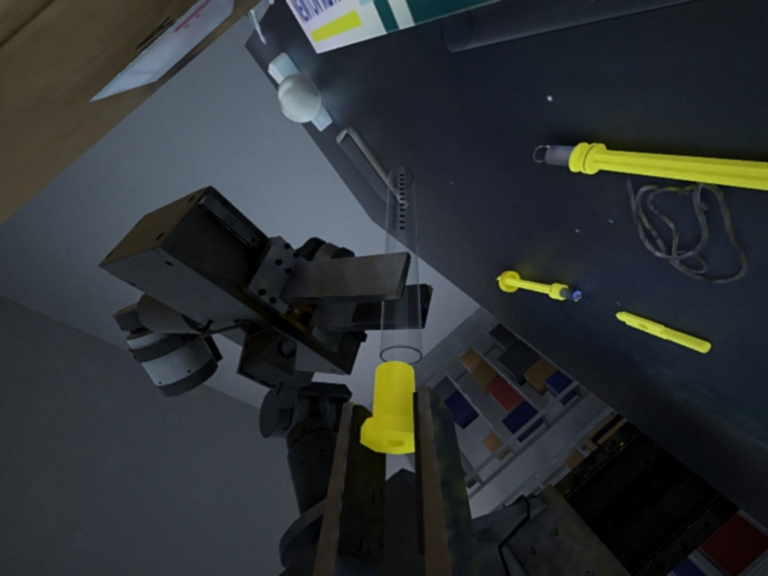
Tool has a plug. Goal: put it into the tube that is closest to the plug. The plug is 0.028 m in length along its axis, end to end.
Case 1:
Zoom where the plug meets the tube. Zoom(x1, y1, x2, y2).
zoom(340, 330, 480, 470)
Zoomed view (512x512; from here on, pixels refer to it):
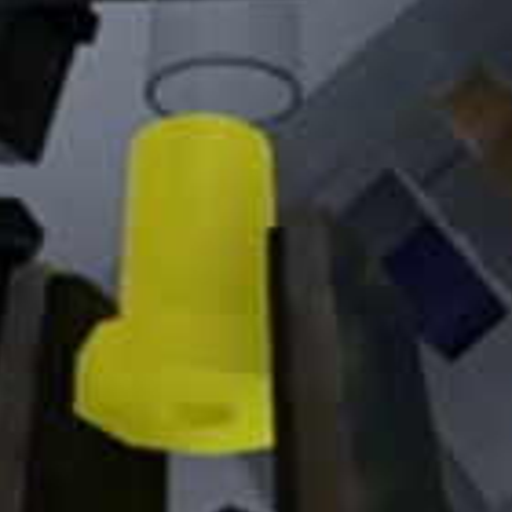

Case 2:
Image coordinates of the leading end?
(200,150)

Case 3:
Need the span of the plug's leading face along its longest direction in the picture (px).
140 px

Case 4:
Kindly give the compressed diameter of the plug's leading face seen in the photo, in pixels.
72 px

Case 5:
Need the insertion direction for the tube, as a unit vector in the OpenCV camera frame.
[0.04, -0.78, 0.63]

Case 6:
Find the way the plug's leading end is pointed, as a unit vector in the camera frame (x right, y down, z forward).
[0.03, -0.71, 0.70]

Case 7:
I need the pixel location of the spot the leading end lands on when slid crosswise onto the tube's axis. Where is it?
(223,159)

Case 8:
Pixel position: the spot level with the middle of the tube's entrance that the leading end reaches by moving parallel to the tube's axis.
(201,89)

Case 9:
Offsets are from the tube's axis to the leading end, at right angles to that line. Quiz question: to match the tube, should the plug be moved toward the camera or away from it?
Away from it

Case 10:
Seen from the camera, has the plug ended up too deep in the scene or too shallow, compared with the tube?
Too shallow

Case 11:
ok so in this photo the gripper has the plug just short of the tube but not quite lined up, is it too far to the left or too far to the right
too far to the left

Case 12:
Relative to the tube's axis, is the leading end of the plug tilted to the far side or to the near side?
Far side

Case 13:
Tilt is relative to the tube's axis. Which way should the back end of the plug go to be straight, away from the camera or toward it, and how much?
Away from the camera, 6 degrees.

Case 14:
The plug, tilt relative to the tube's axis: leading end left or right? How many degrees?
0°
